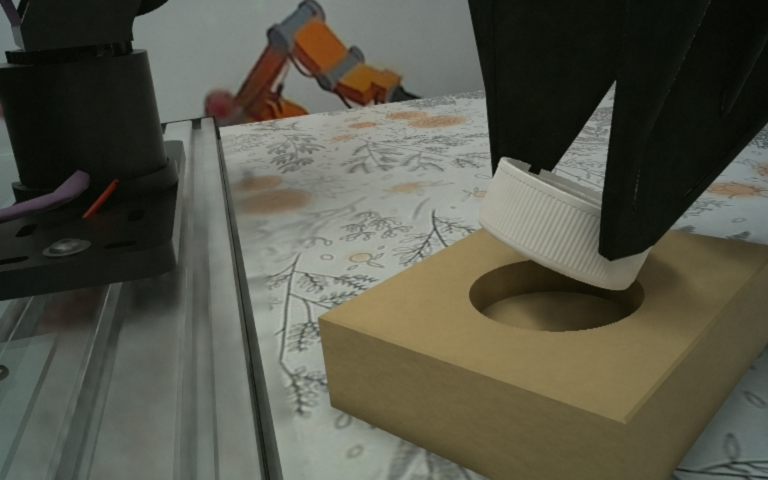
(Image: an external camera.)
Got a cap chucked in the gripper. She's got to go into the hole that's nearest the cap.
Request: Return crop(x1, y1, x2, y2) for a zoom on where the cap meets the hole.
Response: crop(420, 80, 750, 410)
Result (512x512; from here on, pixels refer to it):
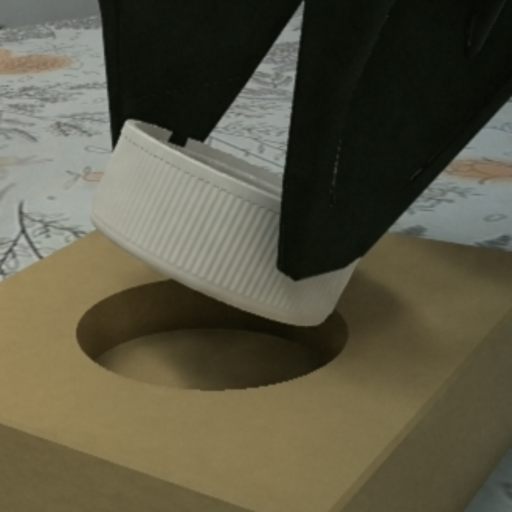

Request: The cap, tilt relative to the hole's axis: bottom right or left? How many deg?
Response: 26° left

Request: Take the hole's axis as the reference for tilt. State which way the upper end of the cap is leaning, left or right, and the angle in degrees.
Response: Right, 26 degrees

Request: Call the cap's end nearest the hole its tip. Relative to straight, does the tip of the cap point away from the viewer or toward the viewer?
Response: toward

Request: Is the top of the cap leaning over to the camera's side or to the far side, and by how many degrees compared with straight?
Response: To the far side, 11 degrees.

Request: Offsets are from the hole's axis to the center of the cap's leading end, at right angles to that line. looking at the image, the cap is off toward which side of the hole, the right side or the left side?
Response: the left side

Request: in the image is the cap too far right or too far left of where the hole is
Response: too far left

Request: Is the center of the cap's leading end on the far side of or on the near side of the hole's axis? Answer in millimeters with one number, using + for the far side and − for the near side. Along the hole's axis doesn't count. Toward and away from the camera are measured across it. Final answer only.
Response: 2.9

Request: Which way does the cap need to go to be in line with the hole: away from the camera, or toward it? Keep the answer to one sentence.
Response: It needs to go toward the camera.

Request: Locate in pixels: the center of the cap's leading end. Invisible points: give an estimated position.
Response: [202, 268]

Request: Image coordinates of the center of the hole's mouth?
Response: [208, 327]

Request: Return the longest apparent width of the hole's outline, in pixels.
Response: 271

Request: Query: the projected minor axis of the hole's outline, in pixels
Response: 114

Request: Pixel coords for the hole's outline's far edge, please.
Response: [207, 276]

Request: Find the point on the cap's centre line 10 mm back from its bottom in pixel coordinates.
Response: [230, 210]

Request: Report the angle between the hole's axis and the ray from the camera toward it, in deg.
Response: 65

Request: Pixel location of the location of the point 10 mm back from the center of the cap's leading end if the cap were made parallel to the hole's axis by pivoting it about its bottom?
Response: [200, 208]

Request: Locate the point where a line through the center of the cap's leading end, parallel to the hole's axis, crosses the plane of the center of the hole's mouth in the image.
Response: [203, 319]

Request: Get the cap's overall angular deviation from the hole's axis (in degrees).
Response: 28
